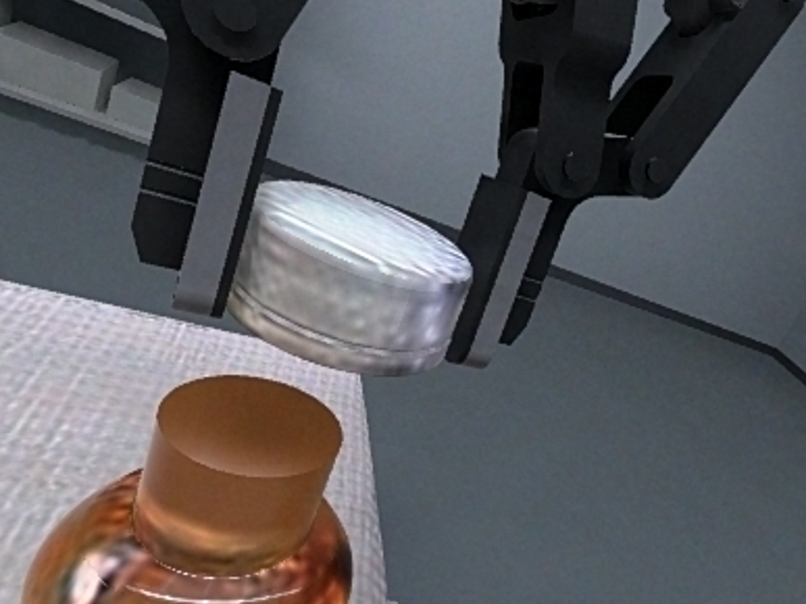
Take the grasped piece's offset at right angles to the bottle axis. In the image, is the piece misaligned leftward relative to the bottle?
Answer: No
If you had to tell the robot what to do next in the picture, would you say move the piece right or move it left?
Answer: I'd say move it left.
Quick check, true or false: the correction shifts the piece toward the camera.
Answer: False
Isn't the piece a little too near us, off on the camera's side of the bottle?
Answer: Yes
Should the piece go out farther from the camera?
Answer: Yes
